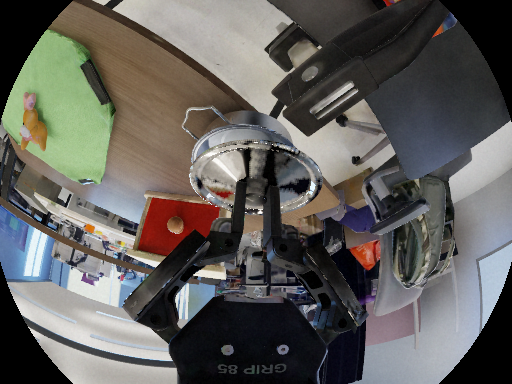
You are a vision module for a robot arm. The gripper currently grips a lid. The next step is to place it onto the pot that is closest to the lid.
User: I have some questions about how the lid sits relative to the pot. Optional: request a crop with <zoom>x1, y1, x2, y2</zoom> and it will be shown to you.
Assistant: <zoom>140, 30, 390, 280</zoom>
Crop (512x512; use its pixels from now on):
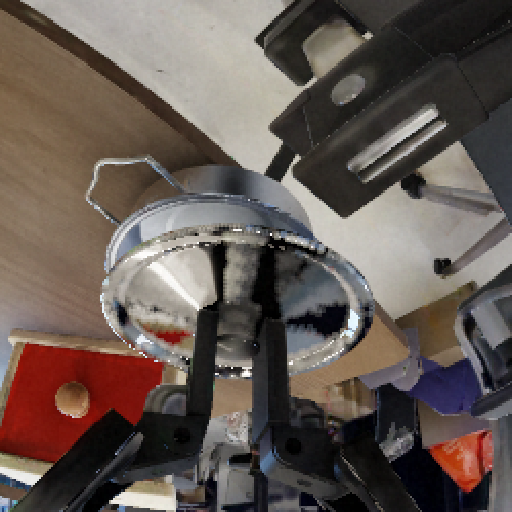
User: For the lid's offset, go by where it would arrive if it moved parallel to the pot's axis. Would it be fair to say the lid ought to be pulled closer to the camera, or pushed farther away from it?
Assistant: pushed
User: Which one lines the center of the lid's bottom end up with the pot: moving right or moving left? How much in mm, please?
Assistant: 9.5 mm left
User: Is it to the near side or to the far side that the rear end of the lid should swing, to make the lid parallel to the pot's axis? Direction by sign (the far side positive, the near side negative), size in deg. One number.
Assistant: -2
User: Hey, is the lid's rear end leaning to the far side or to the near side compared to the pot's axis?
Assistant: far side
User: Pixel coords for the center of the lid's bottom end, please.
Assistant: x=236, y=318
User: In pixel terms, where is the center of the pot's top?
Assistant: x=215, y=284
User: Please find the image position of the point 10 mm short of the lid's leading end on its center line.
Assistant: x=235, y=342
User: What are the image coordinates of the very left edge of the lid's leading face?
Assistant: x=122, y=309
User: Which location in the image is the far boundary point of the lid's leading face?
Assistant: x=230, y=366
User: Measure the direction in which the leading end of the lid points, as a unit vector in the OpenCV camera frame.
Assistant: [0.05, -0.87, 0.50]
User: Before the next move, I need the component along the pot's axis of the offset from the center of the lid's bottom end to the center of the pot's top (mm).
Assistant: 26.8
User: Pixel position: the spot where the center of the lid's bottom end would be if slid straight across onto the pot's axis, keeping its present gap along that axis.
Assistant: x=210, y=336
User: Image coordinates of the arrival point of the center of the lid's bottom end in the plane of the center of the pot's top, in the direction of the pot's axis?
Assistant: x=239, y=264
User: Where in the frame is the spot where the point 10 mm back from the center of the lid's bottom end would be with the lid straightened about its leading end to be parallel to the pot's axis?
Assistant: x=235, y=342
